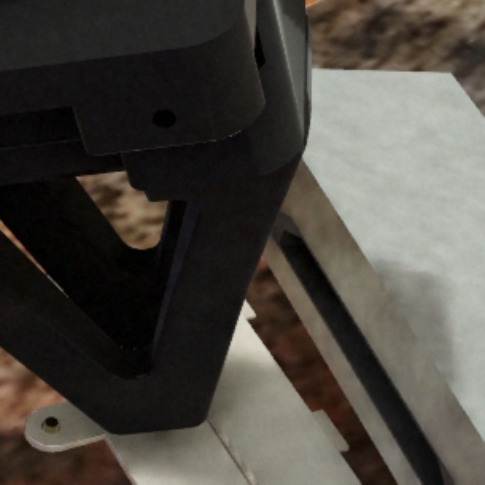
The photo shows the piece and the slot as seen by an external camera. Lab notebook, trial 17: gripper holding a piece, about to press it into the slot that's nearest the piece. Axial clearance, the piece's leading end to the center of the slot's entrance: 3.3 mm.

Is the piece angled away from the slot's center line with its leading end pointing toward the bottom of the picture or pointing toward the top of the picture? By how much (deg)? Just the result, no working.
12° up

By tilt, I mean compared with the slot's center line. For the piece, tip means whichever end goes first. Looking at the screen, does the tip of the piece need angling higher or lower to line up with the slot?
Lower

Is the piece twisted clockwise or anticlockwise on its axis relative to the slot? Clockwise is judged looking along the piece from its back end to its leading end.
Clockwise

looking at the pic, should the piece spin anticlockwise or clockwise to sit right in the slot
anticlockwise

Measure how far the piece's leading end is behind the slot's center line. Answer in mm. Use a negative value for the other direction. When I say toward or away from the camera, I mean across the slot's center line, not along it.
16

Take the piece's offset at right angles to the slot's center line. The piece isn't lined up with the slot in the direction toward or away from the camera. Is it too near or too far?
Too far

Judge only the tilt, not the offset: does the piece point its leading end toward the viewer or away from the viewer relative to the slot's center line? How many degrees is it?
1° away
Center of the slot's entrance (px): [360, 356]
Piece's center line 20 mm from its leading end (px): [173, 394]
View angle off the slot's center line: 60°
